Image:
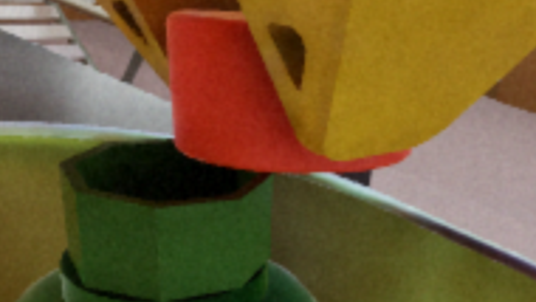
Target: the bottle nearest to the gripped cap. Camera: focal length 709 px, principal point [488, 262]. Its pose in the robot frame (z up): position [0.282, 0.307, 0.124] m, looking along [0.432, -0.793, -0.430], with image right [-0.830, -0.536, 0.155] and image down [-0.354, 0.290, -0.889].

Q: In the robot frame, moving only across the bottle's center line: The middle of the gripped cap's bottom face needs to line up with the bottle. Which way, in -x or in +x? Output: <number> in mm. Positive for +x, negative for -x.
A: 7.4
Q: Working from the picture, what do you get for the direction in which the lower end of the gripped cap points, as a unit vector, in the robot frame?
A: [-0.11, 0.05, -0.99]
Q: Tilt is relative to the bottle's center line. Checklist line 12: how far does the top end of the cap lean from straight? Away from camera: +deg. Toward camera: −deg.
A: 7°
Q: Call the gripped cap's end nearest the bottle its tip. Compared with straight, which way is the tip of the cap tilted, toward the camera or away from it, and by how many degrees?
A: Toward the camera, 7°
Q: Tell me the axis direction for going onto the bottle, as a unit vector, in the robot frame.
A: [0.00, 0.00, -1.00]
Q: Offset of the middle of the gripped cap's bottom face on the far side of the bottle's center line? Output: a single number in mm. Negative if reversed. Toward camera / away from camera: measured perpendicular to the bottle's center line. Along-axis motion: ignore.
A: 2.1
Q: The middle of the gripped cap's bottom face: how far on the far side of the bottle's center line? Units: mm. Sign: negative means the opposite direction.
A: 2.1
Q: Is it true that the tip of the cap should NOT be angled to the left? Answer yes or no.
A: no
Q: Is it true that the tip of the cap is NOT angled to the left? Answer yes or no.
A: yes
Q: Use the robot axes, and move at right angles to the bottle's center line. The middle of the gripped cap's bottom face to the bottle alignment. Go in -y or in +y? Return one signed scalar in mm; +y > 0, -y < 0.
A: 12.1
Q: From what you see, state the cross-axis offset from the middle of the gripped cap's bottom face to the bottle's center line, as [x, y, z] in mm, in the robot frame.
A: [7.4, 12.1, 0.0]
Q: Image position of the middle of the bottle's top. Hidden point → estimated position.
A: [170, 168]
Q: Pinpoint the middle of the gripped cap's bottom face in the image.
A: [297, 147]
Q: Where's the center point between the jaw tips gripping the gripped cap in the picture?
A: [301, 129]
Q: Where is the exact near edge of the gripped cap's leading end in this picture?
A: [307, 174]
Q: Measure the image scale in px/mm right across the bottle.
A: 9.7
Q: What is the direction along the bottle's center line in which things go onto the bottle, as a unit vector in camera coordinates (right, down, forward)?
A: [-0.16, 0.89, 0.43]
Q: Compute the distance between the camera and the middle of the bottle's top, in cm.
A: 8.9 cm
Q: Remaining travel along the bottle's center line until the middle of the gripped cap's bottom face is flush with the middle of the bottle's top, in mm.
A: 2.6 mm
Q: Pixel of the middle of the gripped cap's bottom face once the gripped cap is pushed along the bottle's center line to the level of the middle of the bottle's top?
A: [297, 168]
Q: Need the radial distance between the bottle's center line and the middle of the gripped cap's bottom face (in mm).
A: 14.2 mm
